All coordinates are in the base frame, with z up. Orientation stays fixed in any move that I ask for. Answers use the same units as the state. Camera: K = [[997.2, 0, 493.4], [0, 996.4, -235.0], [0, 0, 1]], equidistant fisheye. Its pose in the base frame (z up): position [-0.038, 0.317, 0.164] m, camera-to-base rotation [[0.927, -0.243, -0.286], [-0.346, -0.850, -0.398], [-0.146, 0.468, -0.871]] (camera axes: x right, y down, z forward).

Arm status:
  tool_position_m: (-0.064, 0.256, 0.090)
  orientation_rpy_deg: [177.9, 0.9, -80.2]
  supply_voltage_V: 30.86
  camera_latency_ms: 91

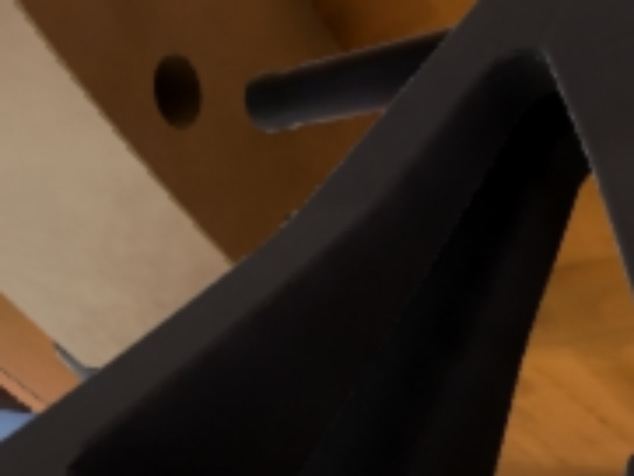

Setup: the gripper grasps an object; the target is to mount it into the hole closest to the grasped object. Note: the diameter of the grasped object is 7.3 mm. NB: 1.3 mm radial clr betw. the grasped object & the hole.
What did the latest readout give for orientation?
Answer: [177.9, 0.9, -80.2]
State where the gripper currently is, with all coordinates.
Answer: (-0.064, 0.256, 0.090)
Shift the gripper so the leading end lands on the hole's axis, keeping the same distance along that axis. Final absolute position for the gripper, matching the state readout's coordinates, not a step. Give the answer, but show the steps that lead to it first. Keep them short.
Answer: Now at (-0.064, 0.256, 0.090)
Move by (0.000, 0.001, -0.003)
x: -0.064 + 0.000 = -0.064
y: 0.256 + 0.001 = 0.257
z: 0.090 - 0.003 = 0.087
So: (-0.064, 0.257, 0.087)
